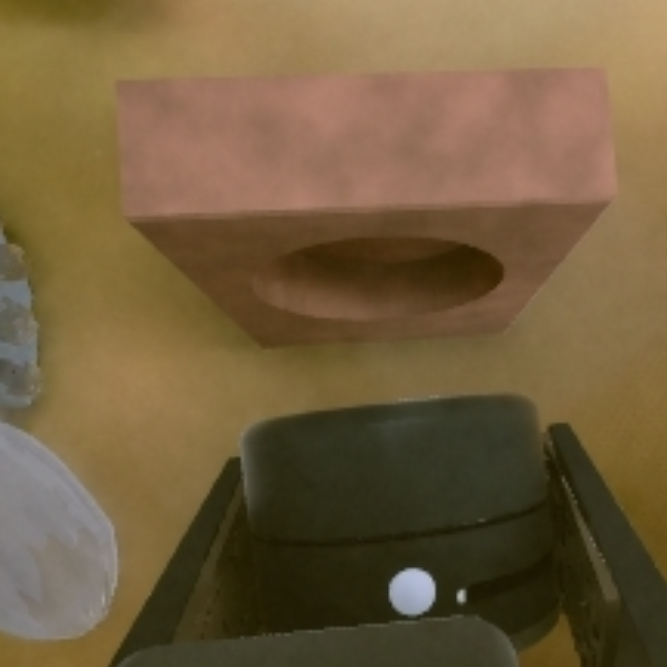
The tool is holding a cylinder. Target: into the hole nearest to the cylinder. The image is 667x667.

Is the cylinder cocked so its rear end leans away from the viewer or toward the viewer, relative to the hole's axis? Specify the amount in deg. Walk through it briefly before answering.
If it were straight, the cylinder would be seen about 84° from end-on
It's seen about 88° from end-on
Its rear end leans 88 - 84 = 4° away from the viewer, so its leading end points toward the viewer
Final answer: 4° away

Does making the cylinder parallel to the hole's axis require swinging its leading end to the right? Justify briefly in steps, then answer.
Leading end at (389, 407)
30 mm back along its center line: (407, 563)
If it were straight, that would be at (401, 566)
The difference has a component of 6.5 px to the right
At about 5.28 px/mm, that's 6.5 / 5.28 = 1.2 mm
Its rear end leans asin(1.2 / 30) = 2° that way, so its leading end points to the left
Final answer: yes

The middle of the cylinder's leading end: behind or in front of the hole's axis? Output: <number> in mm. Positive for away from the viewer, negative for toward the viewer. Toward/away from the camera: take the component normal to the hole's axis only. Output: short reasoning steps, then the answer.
Leading end at (389, 407), hole at (380, 286)
Gap along the axis ≈ 30.0 mm
Pushed straight in, it lands at (378, 253)
Its miss has a component of 33.3 px toward the viewer
Scale that way ≈ 1.65 px/mm
Offset = 33.3 / 1.65 = 20.2 mm
Final answer: -20.2

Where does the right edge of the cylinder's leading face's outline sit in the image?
(527, 392)

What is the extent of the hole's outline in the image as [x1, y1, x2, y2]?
[252, 236, 504, 319]

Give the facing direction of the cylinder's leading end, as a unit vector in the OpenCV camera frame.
[-0.11, -0.99, -0.03]

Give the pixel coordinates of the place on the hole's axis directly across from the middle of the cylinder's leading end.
(390, 417)
